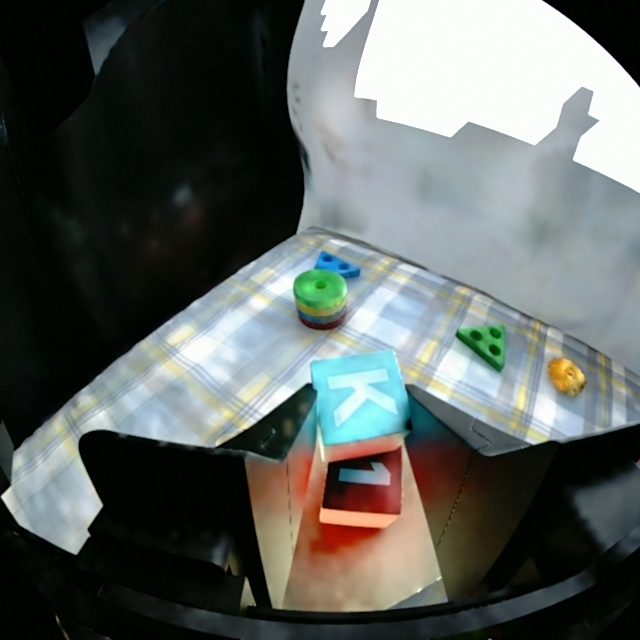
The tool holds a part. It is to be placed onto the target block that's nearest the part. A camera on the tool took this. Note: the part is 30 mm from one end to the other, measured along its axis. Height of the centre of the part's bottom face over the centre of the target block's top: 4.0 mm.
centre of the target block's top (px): (364, 476)
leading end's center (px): (353, 422)
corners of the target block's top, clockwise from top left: (330, 438), (403, 444), (402, 515), (320, 509)
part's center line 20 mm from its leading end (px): (358, 405)
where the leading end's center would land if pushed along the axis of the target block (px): (352, 426)
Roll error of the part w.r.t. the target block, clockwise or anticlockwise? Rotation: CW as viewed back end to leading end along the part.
anticlockwise
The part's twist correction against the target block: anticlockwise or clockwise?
The twist correction is clockwise.
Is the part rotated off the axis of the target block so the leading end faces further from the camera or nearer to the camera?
further
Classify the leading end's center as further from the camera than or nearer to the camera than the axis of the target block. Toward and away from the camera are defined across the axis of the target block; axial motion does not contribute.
further
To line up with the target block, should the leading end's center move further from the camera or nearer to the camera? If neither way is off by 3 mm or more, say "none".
nearer
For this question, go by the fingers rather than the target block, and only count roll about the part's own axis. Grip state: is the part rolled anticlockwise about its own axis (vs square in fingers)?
yes
